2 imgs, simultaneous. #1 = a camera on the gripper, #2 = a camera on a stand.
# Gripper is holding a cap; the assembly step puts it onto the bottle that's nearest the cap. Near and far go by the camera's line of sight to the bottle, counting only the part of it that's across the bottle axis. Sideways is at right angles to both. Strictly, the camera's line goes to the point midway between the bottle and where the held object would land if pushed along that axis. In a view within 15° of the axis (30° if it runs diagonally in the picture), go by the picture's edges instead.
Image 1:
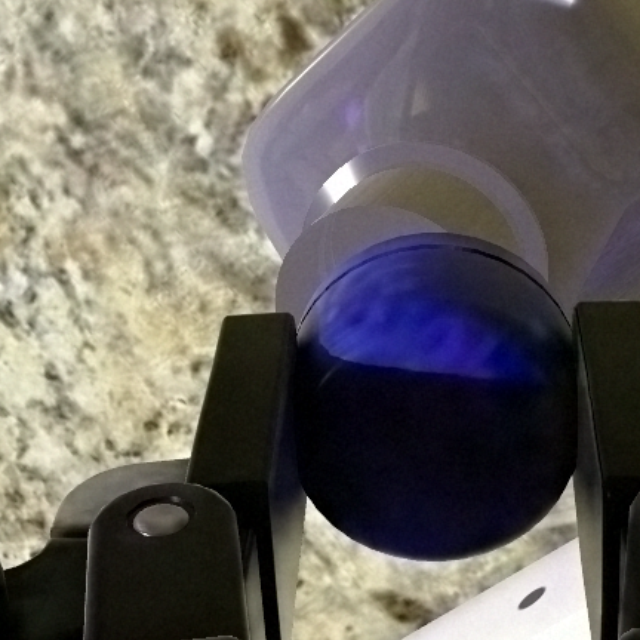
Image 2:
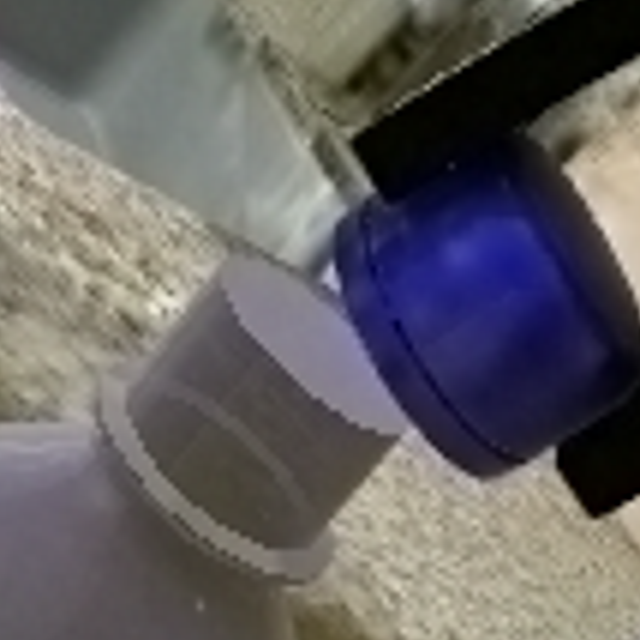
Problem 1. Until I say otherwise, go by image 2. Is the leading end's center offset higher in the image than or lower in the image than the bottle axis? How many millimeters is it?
lower, 8.3 mm
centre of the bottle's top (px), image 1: [381, 314]
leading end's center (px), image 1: [433, 360]
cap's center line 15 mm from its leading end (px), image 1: [432, 430]
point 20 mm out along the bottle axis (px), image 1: [327, 381]
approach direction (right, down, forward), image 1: [0.33, -0.41, 0.85]
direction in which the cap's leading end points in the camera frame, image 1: [0.09, -0.51, 0.86]
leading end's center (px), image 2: [423, 345]
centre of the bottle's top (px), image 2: [317, 342]
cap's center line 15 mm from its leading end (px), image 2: [549, 265]
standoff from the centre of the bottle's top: 7.7 mm
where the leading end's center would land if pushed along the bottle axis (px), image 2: [373, 401]
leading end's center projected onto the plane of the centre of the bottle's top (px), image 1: [450, 335]
